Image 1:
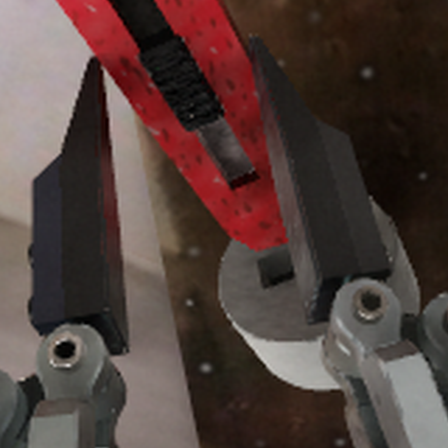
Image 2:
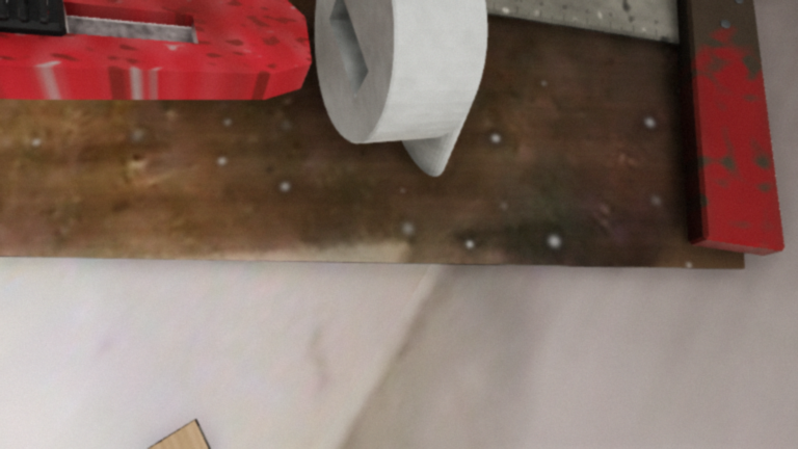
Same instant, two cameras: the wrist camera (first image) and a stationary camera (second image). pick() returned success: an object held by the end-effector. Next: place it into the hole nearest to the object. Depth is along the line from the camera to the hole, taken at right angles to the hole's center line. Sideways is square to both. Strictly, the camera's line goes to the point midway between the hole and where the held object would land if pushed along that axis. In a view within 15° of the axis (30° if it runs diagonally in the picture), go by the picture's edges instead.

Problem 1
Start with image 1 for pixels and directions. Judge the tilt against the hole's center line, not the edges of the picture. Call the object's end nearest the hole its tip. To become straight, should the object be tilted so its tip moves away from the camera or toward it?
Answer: It should be tilted so its tip moves toward the camera.
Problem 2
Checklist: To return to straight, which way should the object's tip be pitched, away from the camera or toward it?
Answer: The tip should be pitched 3° toward the camera.
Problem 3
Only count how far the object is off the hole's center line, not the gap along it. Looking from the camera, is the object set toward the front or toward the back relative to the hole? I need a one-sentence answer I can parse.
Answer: It is set toward the back.
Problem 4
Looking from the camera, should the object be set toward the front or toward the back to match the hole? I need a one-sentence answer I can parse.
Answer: It should be set toward the front.
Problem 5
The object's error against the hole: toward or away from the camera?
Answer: Away
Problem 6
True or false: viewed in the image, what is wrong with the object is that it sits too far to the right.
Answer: True
